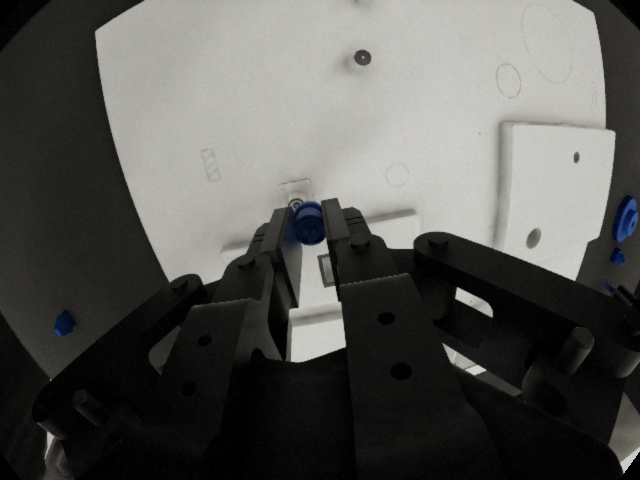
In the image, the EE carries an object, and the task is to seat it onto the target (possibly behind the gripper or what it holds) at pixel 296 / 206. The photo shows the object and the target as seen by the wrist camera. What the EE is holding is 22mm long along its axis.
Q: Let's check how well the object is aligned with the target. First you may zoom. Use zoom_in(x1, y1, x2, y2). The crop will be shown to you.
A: zoom_in(270, 170, 370, 270)
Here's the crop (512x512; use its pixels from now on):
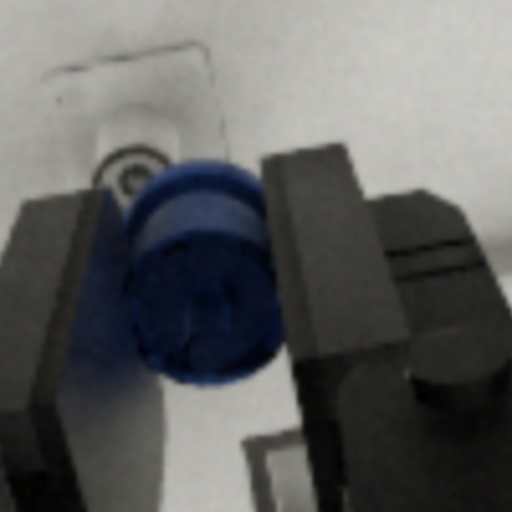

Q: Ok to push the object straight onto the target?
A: Not yet. Move the object 6.1 mm left. Then guide it straight on.

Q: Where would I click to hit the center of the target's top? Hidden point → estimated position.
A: (136, 189)

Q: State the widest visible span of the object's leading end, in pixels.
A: 168

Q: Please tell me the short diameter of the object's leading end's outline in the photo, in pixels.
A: 155

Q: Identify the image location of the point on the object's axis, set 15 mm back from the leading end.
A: (204, 311)

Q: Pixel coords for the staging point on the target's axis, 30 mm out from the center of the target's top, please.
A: (129, 324)

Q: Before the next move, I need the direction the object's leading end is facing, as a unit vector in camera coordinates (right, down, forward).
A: [-0.03, -0.46, 0.89]

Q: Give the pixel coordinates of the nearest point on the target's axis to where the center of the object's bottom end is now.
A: (133, 236)

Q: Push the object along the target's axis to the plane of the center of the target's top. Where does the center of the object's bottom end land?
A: (201, 189)
